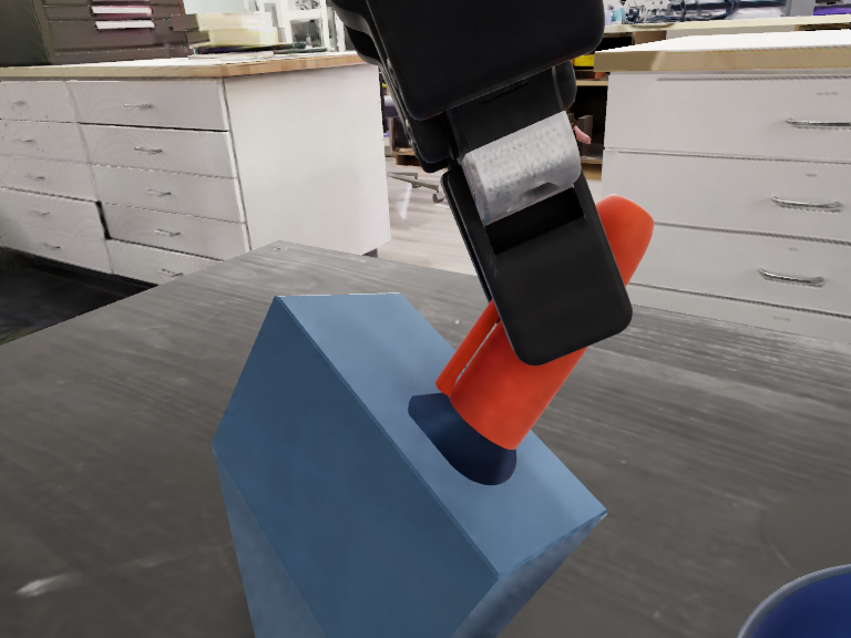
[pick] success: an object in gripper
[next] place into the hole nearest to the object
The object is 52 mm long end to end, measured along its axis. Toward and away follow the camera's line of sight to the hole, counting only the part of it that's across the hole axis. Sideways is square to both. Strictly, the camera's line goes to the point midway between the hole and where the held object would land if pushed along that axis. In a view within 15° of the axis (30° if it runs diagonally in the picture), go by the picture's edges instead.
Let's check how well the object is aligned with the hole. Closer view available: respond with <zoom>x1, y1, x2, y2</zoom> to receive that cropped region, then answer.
<zoom>280, 0, 800, 520</zoom>
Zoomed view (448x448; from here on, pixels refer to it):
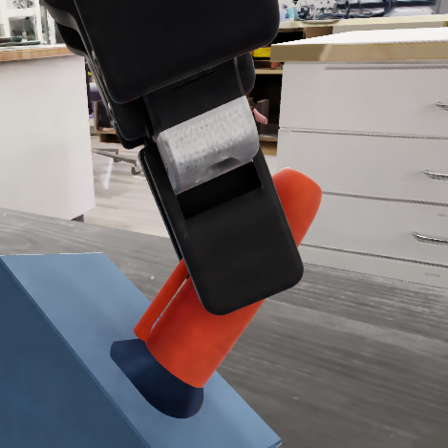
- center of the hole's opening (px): (162, 373)
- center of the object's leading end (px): (170, 360)
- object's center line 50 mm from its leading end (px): (298, 182)
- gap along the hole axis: 3.9 mm

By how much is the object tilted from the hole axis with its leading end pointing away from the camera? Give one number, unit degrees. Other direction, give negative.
-19

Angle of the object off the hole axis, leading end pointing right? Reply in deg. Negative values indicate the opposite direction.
-1

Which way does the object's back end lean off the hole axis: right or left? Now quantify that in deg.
right, 1°
